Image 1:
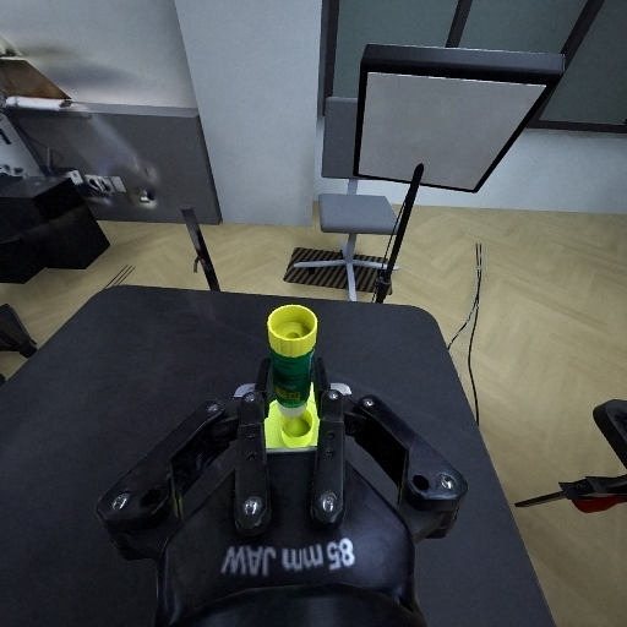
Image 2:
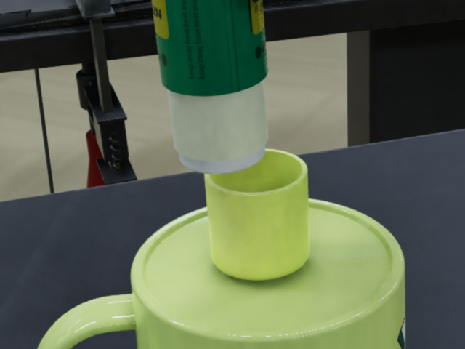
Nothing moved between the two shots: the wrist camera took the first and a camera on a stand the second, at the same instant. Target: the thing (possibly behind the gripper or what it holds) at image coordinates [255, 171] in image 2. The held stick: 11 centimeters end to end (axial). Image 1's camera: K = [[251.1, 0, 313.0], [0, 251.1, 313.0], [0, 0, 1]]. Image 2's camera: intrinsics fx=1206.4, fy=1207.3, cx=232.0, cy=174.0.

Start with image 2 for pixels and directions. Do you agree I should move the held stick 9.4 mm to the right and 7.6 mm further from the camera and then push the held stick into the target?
Yes. It's already straight, so go ahead.
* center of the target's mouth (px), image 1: (297, 421)
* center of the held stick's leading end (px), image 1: (292, 404)
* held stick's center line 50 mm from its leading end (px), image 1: (292, 374)
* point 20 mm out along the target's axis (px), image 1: (297, 412)
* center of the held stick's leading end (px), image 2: (222, 155)
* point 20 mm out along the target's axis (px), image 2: (252, 109)
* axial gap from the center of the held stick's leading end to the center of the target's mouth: 9.4 mm
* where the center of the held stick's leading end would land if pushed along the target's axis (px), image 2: (224, 184)
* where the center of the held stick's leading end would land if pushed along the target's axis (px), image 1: (292, 409)

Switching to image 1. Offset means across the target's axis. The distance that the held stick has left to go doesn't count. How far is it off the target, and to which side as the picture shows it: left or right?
4.2 mm to the left
